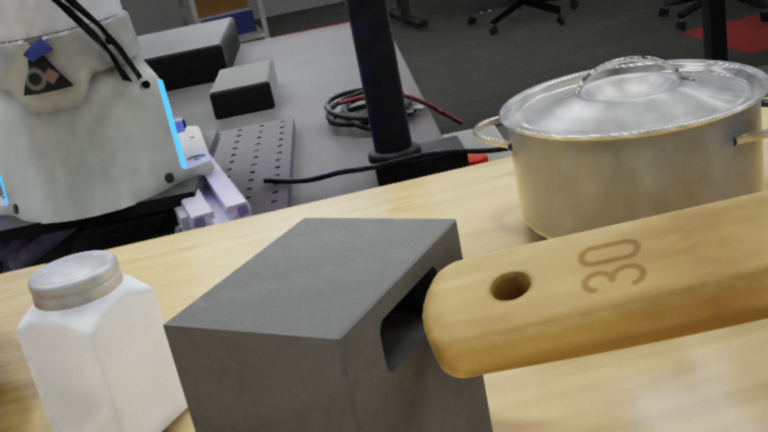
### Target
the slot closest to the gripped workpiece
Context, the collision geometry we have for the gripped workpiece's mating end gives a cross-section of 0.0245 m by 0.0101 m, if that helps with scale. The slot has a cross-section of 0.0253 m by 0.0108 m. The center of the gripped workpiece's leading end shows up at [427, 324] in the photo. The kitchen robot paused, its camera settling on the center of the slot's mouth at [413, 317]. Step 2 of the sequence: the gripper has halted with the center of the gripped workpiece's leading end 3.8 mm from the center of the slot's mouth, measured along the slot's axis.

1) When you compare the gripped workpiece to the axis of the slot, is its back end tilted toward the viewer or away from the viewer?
Away
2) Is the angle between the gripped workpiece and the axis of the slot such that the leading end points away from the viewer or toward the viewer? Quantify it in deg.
Toward, 12°
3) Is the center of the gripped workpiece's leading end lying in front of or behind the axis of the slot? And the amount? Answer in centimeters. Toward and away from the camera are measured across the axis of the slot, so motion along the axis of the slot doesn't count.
In front, 0.15 cm
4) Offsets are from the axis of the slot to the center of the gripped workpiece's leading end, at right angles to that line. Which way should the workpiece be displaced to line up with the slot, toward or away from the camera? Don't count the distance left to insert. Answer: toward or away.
away
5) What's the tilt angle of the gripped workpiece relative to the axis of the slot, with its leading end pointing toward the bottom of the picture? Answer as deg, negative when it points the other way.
14
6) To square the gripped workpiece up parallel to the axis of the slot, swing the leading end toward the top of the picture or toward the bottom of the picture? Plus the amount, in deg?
Up, 14°
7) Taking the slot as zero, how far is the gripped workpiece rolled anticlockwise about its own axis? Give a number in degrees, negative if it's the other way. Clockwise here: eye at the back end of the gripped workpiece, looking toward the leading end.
15
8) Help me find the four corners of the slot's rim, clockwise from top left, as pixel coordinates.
[435, 263], [444, 311], [389, 377], [377, 324]
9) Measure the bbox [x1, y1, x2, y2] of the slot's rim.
[377, 263, 444, 377]
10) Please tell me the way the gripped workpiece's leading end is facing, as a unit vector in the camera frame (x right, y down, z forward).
[-0.94, 0.22, 0.26]
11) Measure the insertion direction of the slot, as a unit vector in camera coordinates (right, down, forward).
[-0.87, -0.01, 0.49]
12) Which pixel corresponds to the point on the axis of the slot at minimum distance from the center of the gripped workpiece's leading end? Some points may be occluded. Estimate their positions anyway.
[431, 318]
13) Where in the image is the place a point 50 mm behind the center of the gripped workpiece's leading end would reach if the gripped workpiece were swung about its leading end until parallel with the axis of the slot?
[706, 343]
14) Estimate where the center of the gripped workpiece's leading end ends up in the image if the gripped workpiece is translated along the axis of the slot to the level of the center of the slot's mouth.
[409, 322]
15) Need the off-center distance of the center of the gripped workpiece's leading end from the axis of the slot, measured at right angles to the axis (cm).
0.18 cm
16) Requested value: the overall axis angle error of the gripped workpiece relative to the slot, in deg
19°
